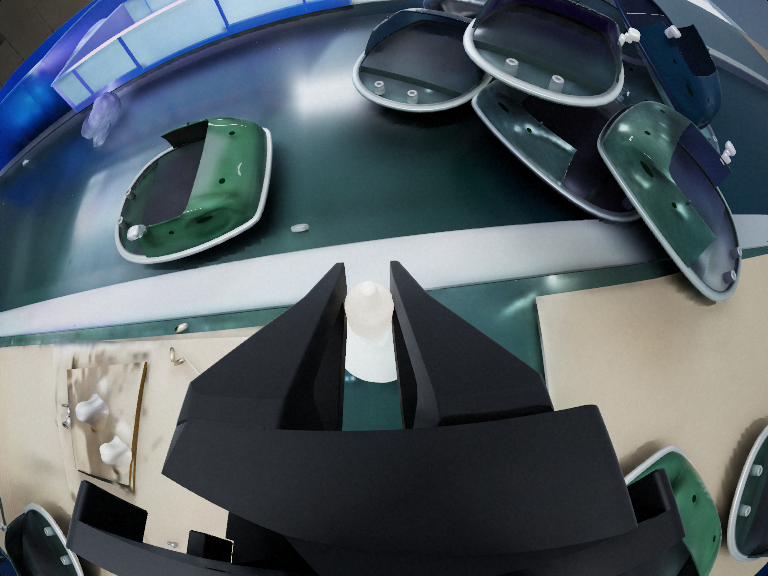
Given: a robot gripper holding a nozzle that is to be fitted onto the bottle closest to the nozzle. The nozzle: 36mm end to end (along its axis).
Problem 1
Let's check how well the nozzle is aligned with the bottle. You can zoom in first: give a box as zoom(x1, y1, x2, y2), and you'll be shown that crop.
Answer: zoom(320, 280, 420, 380)
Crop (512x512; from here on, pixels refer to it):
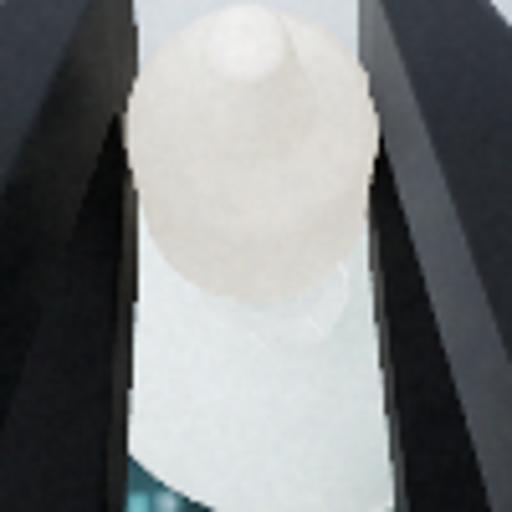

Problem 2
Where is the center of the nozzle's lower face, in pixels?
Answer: (255, 189)

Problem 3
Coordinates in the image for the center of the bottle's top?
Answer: (261, 255)

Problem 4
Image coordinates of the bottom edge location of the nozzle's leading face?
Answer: (254, 303)

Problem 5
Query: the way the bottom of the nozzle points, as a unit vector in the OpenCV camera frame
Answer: [0.00, 0.32, 0.95]

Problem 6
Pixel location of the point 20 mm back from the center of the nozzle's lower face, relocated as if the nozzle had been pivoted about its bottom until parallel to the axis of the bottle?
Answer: (217, 121)

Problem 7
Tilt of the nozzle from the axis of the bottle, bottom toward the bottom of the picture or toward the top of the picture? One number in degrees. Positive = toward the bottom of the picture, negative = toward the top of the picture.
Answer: 1.2

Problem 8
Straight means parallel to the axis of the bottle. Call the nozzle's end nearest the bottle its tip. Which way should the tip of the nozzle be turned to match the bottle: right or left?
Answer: Right

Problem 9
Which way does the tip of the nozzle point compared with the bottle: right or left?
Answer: Left

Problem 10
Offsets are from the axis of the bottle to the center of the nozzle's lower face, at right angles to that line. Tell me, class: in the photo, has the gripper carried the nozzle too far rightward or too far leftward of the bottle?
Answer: It has carried it too far rightward.

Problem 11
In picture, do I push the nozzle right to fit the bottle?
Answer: No

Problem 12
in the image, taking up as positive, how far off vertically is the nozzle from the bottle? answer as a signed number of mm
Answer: +1 mm
